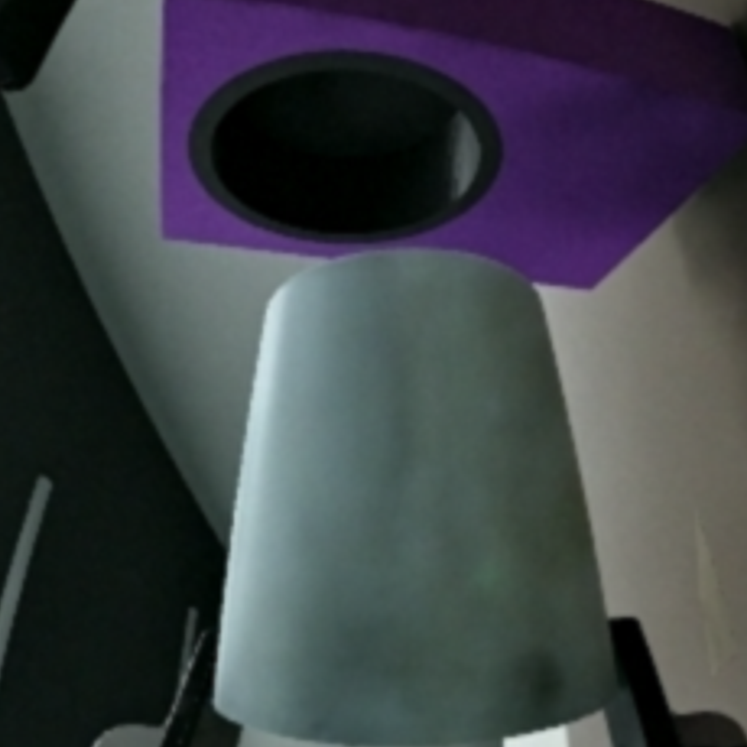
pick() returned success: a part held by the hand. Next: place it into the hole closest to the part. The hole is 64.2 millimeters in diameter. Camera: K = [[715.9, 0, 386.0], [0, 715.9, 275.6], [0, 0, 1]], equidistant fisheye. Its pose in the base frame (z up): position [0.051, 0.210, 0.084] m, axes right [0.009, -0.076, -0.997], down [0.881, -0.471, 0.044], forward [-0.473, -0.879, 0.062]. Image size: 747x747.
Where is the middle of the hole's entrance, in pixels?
(344, 163)
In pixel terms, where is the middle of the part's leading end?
(404, 296)
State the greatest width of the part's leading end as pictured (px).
250 px
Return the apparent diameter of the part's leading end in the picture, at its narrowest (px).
93 px
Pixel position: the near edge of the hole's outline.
(339, 69)
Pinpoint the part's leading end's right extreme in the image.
(527, 294)
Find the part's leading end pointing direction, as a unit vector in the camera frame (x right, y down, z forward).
[-0.02, -0.92, 0.39]
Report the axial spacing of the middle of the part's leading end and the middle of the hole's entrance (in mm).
35.7 mm
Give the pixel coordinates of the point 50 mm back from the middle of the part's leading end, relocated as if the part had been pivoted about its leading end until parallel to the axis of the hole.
(409, 533)
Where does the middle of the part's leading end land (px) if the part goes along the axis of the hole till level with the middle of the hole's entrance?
(401, 162)
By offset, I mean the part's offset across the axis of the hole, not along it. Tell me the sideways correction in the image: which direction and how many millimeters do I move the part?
Left, 13.5 mm
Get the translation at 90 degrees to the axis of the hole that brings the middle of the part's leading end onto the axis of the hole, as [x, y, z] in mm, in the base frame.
[0.0, 0.5, 13.5]
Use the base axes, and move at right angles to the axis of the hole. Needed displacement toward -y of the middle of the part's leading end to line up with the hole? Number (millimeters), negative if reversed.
-0.5
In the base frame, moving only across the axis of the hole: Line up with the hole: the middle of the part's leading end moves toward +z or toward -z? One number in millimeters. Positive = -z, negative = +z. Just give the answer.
-13.5
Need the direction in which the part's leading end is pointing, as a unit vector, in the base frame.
[-1.00, 0.09, 0.00]
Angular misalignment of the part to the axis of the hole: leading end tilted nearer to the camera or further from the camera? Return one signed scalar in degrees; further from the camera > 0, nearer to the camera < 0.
-5.1
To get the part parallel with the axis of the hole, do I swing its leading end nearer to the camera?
No
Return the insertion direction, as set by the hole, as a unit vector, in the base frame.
[-1.00, 0.00, 0.00]
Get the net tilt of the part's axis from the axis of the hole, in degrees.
5.1 degrees
